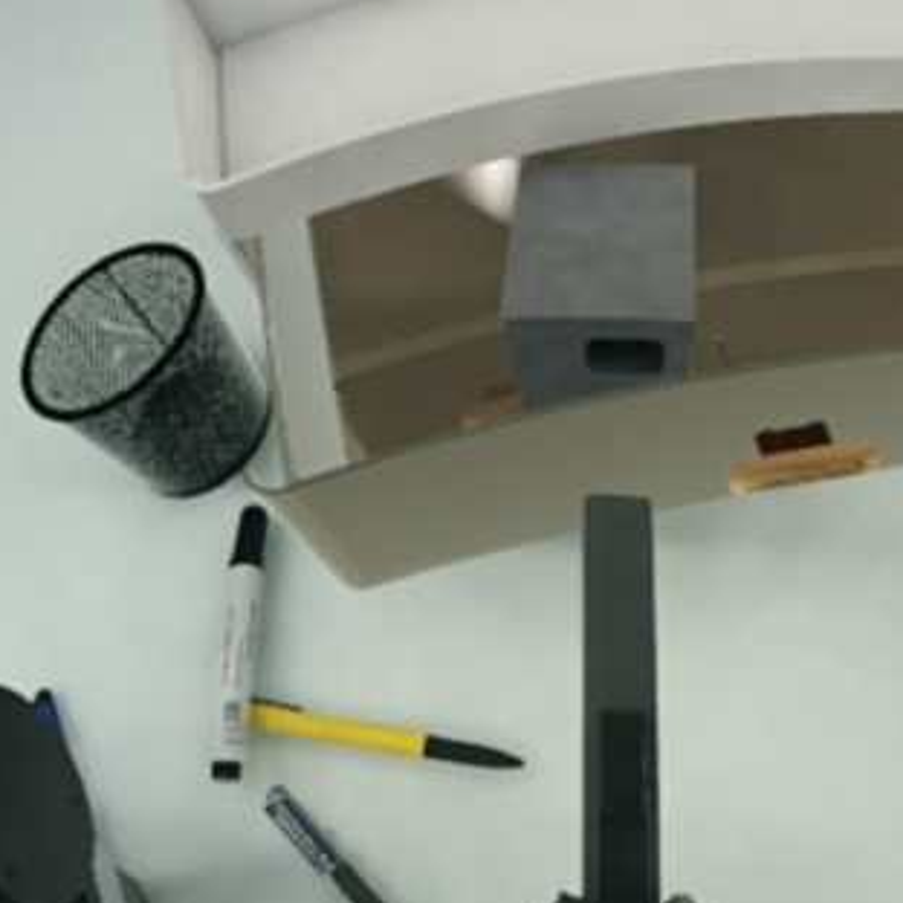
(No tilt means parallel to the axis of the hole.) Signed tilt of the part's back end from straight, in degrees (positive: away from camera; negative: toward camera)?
-4.7°

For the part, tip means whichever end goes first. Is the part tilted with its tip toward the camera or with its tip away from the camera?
It's tilted 4.7° with its tip away from the camera.

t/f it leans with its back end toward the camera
true

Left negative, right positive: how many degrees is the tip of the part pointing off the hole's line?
-3.0°

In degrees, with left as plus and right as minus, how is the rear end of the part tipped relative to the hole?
-3.0°

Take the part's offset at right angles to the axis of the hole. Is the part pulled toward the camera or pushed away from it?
pulled
